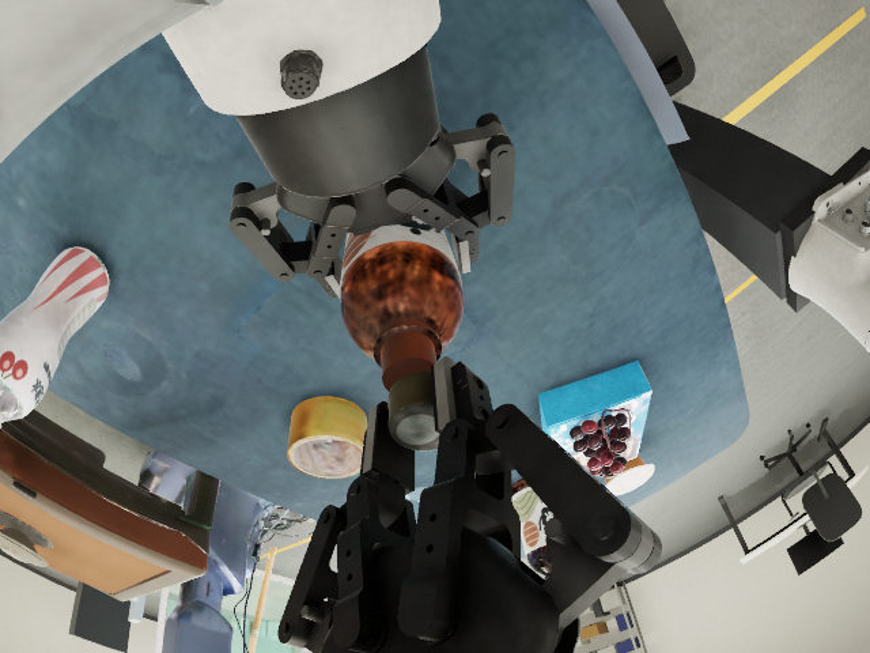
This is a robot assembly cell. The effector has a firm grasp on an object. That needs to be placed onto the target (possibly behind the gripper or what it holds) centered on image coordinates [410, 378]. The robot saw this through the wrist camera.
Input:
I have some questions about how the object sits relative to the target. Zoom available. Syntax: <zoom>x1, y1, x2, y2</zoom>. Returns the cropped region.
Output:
<zoom>330, 340, 490, 500</zoom>
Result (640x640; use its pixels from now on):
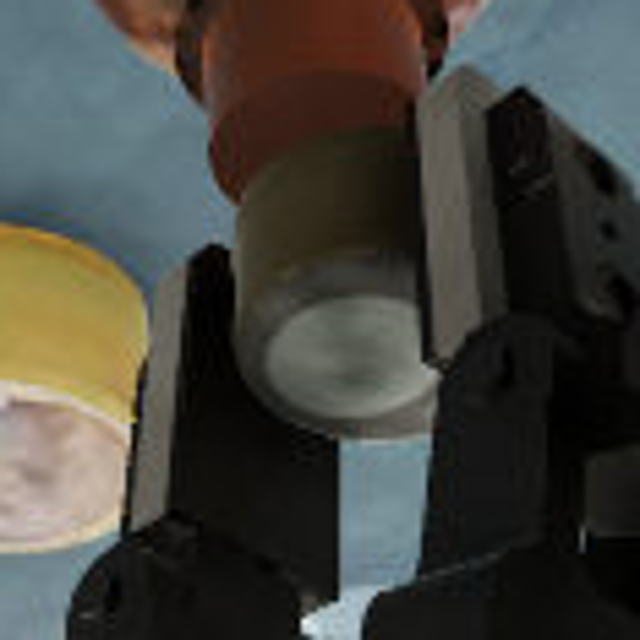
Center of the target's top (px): (324, 152)
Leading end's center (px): (377, 233)
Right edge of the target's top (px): (439, 137)
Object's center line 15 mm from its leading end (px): (380, 335)
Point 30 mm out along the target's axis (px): (352, 375)
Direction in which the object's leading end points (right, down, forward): [-0.04, -0.56, 0.83]
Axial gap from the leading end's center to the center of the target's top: 8.2 mm
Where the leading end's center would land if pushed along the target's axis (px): (369, 178)
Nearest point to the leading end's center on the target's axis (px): (331, 208)

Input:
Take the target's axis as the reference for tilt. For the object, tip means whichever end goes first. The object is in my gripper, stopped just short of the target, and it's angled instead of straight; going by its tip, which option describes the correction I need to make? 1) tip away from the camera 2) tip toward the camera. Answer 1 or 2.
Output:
2

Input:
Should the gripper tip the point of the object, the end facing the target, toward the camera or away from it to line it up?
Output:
Toward the camera

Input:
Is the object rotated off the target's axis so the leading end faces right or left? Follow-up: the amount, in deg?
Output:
Right, 5°

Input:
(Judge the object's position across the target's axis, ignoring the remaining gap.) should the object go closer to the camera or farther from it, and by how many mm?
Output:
closer to the camera, 5.0 mm
